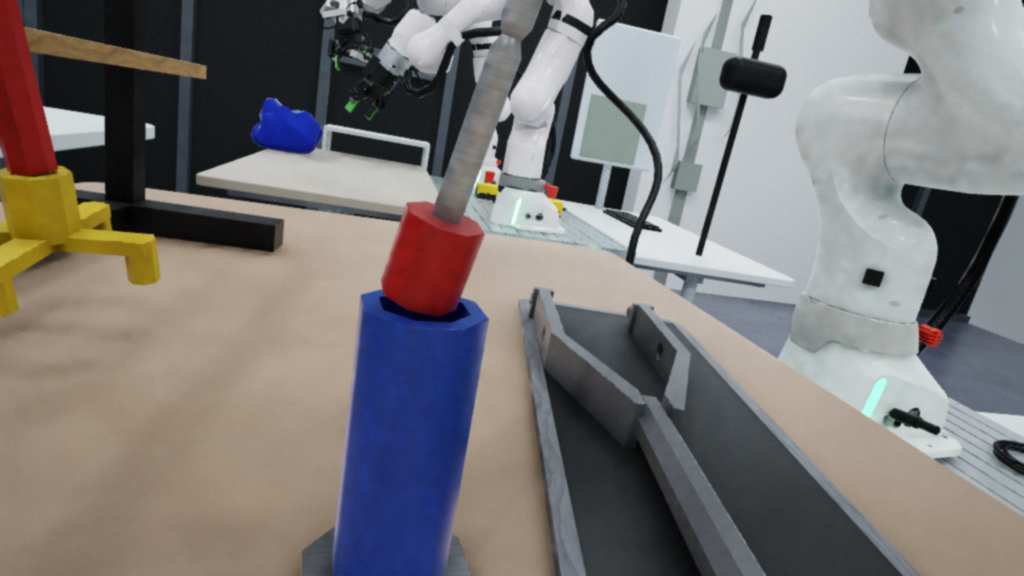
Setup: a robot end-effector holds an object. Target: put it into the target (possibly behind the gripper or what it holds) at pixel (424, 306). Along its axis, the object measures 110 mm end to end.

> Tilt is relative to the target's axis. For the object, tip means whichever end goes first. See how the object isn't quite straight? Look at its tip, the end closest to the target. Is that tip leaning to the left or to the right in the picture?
Left
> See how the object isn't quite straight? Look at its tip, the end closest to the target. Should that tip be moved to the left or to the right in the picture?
Right
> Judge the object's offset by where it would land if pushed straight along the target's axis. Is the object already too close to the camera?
Yes
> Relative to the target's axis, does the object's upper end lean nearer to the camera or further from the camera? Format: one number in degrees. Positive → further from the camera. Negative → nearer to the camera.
-7
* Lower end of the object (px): [417, 296]
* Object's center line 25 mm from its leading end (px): [451, 201]
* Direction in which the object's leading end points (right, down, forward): [-0.37, 0.87, 0.34]
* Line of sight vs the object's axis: 66°
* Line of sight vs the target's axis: 72°
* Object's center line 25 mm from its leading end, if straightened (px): [431, 194]
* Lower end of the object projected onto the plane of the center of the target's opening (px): [416, 307]
